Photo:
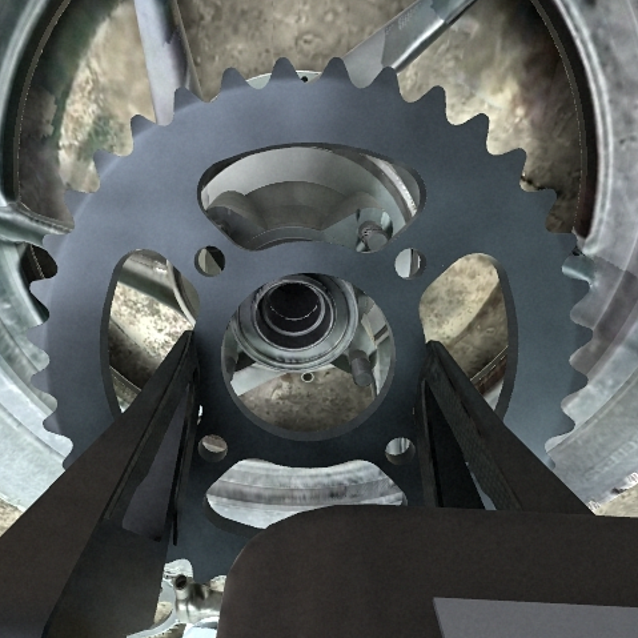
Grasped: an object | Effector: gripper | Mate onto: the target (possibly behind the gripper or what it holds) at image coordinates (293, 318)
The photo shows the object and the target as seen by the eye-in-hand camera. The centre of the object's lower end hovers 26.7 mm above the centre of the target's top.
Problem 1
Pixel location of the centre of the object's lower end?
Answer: [307, 353]

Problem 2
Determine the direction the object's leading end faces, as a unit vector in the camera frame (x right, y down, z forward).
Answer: [0.01, -0.13, 0.99]

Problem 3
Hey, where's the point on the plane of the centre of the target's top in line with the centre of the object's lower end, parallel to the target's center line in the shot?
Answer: [305, 318]

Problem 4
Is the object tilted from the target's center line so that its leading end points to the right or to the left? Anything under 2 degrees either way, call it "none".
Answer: none

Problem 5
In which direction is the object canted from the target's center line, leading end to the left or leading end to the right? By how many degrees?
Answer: Left, 1 degree

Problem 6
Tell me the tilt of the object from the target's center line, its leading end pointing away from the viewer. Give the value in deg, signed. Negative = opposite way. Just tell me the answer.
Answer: 15
